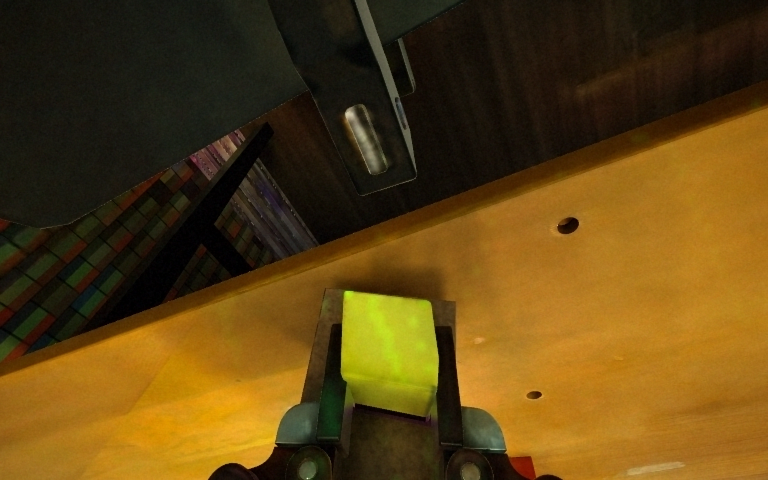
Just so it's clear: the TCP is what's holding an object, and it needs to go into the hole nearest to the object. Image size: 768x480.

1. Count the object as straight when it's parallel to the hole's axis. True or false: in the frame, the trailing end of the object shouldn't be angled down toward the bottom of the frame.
False

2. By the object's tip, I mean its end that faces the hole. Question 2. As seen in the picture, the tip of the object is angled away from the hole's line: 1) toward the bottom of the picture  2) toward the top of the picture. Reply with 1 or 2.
1

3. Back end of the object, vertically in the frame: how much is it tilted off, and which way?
4°, up

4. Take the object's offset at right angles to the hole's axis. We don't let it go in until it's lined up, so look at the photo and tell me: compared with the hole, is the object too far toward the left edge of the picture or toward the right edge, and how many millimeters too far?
Toward the left edge, 0.6 mm

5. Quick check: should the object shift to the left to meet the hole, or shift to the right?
It should shift to the right.
